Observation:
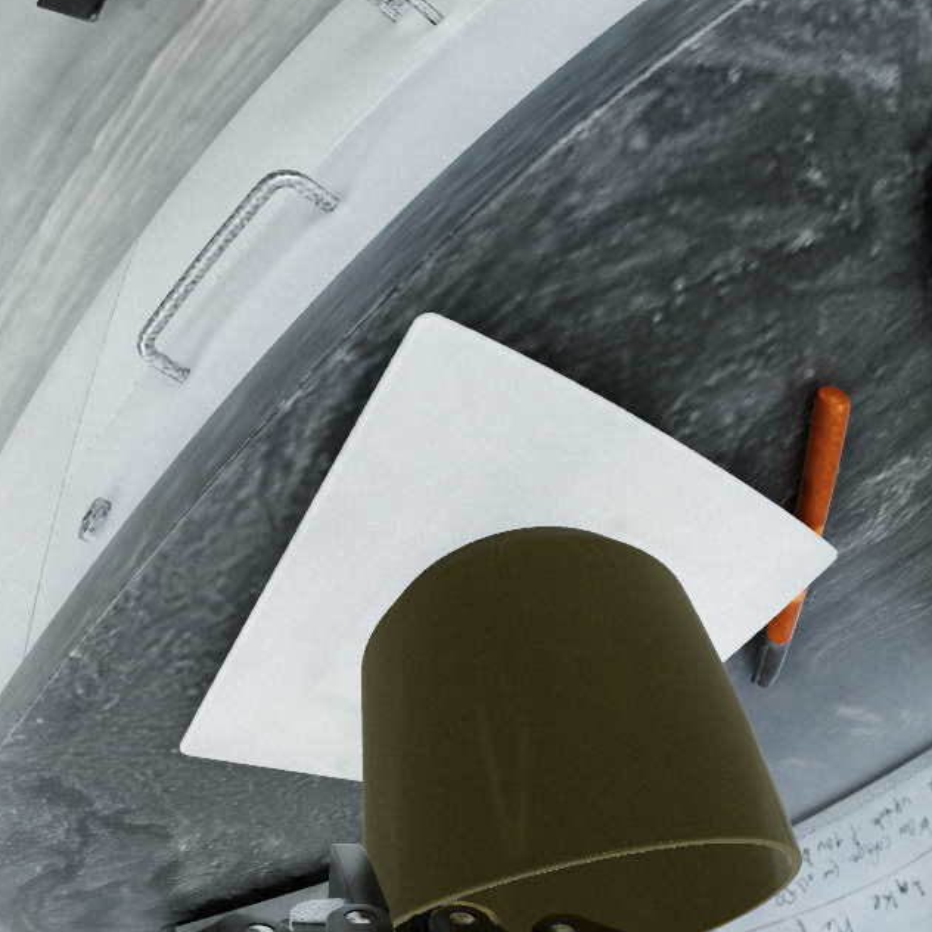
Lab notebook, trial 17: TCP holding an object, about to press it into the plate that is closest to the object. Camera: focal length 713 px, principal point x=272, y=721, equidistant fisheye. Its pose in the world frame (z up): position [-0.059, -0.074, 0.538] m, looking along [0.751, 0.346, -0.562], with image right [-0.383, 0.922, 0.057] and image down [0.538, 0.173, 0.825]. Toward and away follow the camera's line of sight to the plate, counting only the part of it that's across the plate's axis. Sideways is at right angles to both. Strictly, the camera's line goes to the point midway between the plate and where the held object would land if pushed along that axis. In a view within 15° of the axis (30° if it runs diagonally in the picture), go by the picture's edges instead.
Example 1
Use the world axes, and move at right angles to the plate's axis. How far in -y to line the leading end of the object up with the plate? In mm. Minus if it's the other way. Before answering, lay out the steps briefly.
Move right ≈ -1.0 mm, along [-0.77, 0.63, 0.00]
Move away from the camera ≈ 26.8 mm, along [0.63, 0.77, 0.00]
y: -1.0 × 0.63 + 26.8 × 0.77 = 20.0 mm
Answer: -20.0
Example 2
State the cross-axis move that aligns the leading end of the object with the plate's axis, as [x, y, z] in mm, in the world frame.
[17.8, 20.1, 0.0]
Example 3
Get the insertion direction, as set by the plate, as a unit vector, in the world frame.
[0.00, 0.00, -1.00]
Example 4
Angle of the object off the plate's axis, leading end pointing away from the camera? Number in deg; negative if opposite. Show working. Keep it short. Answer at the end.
Leading end at x=520, y=623
50 mm back along its center line: x=557, y=771
If it were straight, that would be at x=567, y=768
The difference has a component of 0.6 px away from the camera
At about 1.68 px/mm, that's 0.6 / 1.68 = 0.4 mm
Its back end leans asin(0.4 / 50) = 0° that way
Answer: 0
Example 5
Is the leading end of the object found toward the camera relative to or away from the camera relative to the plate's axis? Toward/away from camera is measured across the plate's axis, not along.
Toward
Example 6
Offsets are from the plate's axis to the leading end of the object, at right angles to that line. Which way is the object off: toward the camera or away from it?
Toward the camera, 26.8 mm.
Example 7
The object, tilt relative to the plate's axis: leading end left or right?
Right
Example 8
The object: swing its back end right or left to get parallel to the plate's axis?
Right
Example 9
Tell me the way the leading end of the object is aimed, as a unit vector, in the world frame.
[-0.05, 0.03, -1.00]
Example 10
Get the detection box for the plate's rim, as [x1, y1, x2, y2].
[200, 325, 827, 796]
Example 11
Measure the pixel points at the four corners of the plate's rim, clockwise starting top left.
x=452, y=325, x=827, y=560, x=544, y=796, x=200, y=738
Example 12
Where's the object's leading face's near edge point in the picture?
x=486, y=532
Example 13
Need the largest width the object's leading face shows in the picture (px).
266
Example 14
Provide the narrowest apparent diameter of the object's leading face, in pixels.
169
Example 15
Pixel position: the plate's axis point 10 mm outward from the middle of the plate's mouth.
x=532, y=669
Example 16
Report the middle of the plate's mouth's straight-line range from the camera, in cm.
24.5 cm
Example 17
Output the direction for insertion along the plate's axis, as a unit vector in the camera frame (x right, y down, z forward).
[-0.06, -0.83, 0.56]
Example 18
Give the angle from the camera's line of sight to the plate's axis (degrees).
54
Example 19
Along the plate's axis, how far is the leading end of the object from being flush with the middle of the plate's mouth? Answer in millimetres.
11.2 mm
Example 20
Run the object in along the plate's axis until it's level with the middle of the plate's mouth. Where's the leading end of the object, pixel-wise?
x=510, y=596
